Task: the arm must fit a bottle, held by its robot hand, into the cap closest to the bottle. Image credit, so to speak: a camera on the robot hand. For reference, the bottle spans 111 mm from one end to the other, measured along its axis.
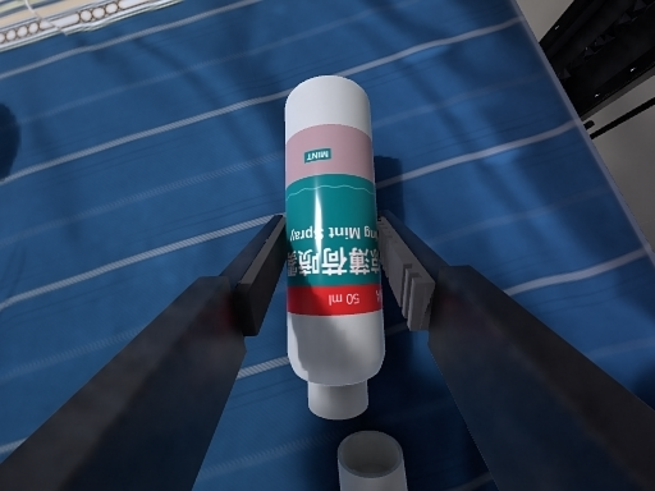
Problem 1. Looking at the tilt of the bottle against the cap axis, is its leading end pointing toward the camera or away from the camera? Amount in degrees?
1° away
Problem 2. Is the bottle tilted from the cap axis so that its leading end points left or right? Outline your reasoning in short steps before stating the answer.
Leading end at [338, 401]
50 mm back along its center line: [332, 257]
If it were straight, that would be at [324, 258]
The difference has a component of 8.6 px right
At about 2.66 px/mm, that's 8.6 / 2.66 = 3.2 mm
Its tail end leans asin(3.2 / 50) = 4° that way, so its leading end points left
So: left
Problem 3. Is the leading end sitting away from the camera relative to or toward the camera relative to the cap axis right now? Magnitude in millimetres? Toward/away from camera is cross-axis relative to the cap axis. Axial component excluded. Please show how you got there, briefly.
Leading end at [338, 401], cap at [369, 451]
Gap along the axis ≈ 23.9 mm
Pushed straight in, it lands at [345, 480]
Its miss has a component of 27.2 px toward the camera
Scale that way ≈ 2.21 px/mm
Offset = 27.2 / 2.21 = 12.3 mm
So: 12.3 mm toward
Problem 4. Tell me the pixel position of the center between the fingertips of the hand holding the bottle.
[331, 227]
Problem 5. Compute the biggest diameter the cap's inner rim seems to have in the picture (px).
58
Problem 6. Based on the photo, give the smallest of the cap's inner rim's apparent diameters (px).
42
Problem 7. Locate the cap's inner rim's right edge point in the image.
[398, 449]
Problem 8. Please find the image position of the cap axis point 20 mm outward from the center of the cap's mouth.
[363, 394]
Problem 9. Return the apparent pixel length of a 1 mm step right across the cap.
2.6
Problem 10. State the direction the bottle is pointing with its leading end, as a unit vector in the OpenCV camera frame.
[0.03, 0.99, -0.13]
